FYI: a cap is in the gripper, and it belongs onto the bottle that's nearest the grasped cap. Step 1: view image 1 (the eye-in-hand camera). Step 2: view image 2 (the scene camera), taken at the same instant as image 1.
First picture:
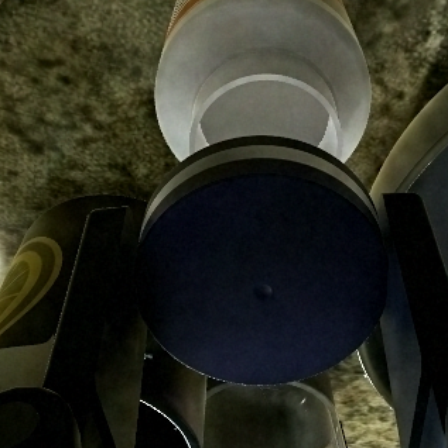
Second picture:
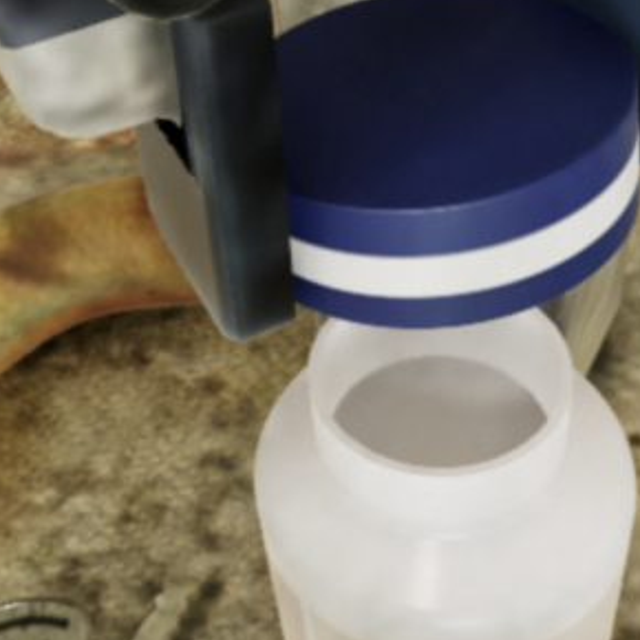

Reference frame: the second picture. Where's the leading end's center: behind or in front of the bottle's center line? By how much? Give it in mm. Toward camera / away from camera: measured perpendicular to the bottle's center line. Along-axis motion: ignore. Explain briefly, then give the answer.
The second picture: leading end at [429, 196], bottle at [437, 367]
The first picture: leading end at [261, 247], bottle at [266, 148]
Let g be the gap along the axis, d the offset away from the second picture's camera, and s the offset to the right in the second picture
s ≈ -0.5 mm
In the second picture it looks 17.5 mm out along the axis: 0.63 g + 0.78 d = 17.5
In the first picture it looks 16.4 mm out along the axis: 0.47 g - 0.75 d + 0.46 s = 16.4
Solving: g = 31.1 mm, d = -2.7 mm
=> 2.7 mm in front
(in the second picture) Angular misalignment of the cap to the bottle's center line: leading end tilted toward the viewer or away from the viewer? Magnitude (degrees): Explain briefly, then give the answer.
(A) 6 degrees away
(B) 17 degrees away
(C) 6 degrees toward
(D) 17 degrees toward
If it were straight, the cap would be seen about 47° from end-on
It's seen about 53° from end-on
Its rear end leans 53 - 47 = 6° away from the viewer, so its leading end points toward the viewer
=> C
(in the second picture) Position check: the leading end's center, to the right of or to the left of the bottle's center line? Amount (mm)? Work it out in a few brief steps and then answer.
Leading end at [429, 196], bottle at [437, 367]
Gap along the axis ≈ 31.0 mm
Pushed straight on, it lands at [433, 385]
Its miss has a component of 4.4 px to the left
Scale that way ≈ 8.43 px/mm
Offset = 4.4 / 8.43 = 0.5 mm
=> 0.5 mm left
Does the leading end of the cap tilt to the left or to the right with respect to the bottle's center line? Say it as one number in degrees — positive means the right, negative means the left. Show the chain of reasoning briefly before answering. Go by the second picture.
Leading end at [429, 196]
10 mm back along its center line: [422, 114]
If it were straight, that would be at [428, 119]
The difference has a component of 6.0 px to the left
At about 10.59 px/mm, that's 6.0 / 10.59 = 0.6 mm
Its rear end leans asin(0.6 / 10) = 3° that way, so its leading end points to the right
=> 3
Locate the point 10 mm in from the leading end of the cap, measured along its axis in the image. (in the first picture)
[262, 279]
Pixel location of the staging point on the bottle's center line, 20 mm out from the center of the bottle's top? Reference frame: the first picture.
[269, 201]
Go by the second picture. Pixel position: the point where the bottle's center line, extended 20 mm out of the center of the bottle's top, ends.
[435, 253]
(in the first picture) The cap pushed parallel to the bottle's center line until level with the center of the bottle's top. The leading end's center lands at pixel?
[258, 157]
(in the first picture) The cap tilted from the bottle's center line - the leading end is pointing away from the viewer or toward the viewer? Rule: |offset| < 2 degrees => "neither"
Away
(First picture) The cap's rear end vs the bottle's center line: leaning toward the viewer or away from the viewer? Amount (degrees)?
6 degrees toward
